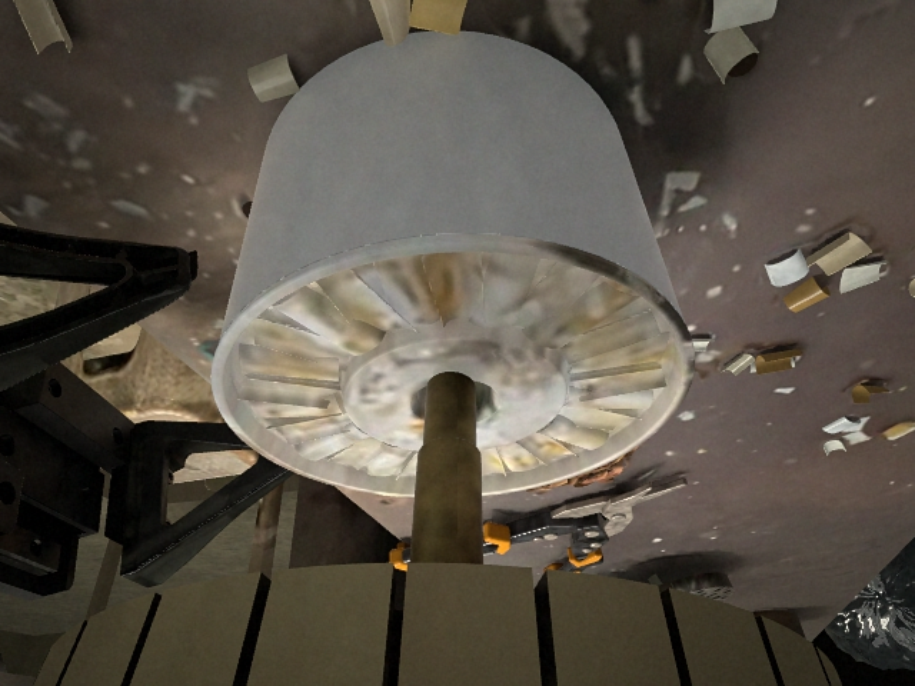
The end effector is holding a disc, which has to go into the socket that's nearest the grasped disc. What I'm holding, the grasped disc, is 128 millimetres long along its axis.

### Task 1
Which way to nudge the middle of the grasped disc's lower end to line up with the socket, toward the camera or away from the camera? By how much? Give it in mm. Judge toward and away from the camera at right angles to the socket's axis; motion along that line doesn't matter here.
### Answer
14.3 mm away
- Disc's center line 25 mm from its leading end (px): (449, 467)
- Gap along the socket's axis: 3.2 mm
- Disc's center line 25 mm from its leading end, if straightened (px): (455, 475)

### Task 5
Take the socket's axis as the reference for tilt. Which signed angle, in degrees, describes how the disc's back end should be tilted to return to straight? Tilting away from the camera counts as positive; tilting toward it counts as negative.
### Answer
+9°

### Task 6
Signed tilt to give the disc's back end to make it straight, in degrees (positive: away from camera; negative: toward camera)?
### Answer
+9°
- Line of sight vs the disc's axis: 49 degrees
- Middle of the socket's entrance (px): (455, 404)
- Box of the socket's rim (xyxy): [411, 380, 499, 425]
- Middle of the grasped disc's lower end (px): (451, 387)
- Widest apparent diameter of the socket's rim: 87 px
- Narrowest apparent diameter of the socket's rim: 45 px
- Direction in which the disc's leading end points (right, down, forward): [0.01, -0.70, 0.71]
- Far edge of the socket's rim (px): (456, 425)
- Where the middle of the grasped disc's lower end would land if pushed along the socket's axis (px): (450, 377)

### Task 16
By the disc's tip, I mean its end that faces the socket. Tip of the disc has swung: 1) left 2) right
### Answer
2
